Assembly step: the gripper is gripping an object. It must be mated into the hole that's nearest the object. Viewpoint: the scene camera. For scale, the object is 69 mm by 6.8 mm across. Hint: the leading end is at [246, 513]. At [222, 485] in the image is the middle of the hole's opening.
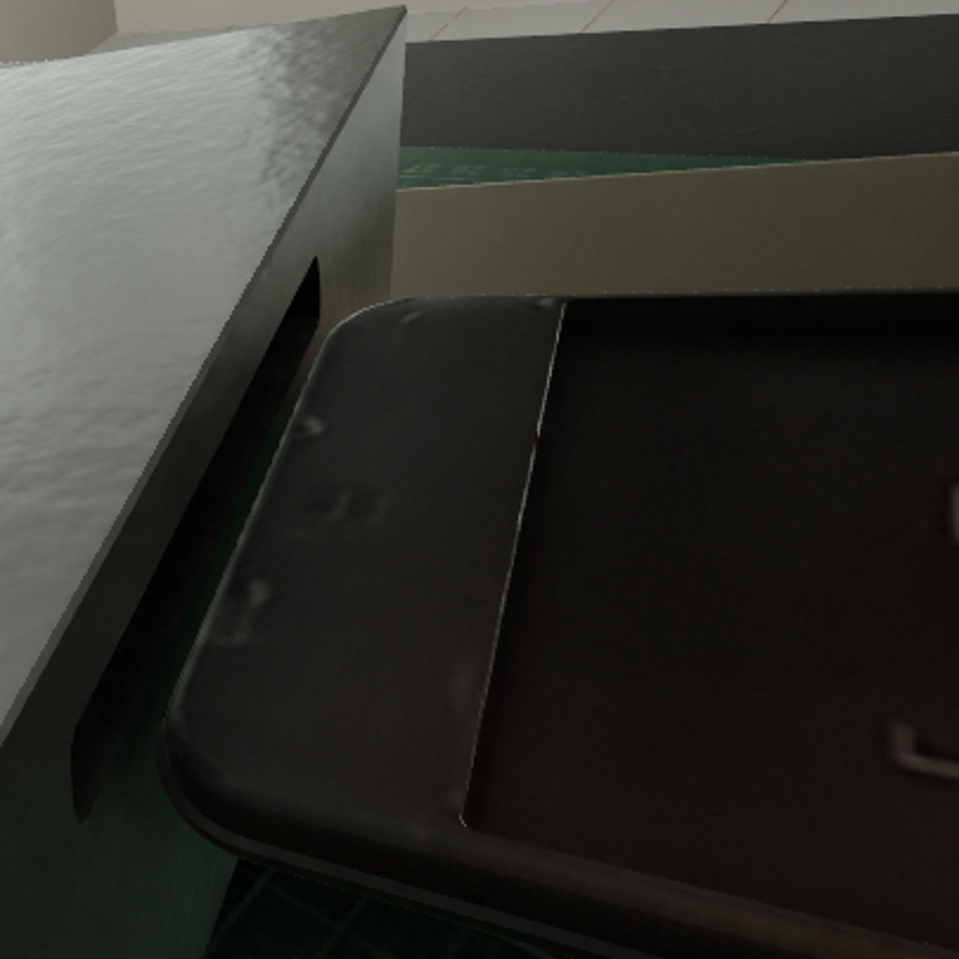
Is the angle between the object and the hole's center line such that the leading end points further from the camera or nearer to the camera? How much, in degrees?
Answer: 0 degrees

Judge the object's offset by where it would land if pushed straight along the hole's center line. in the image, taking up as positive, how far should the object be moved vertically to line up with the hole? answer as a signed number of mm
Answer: +2.4 mm

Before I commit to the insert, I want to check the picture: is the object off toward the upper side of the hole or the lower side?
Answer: It's off toward the lower side in the picture.

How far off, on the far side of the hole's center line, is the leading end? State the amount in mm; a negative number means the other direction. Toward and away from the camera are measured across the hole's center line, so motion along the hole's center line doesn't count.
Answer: 4.6
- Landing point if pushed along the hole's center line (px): [231, 512]
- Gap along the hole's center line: 1.4 mm

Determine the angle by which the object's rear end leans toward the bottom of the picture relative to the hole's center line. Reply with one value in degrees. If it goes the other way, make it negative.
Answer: -1
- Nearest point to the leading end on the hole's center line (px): [238, 487]
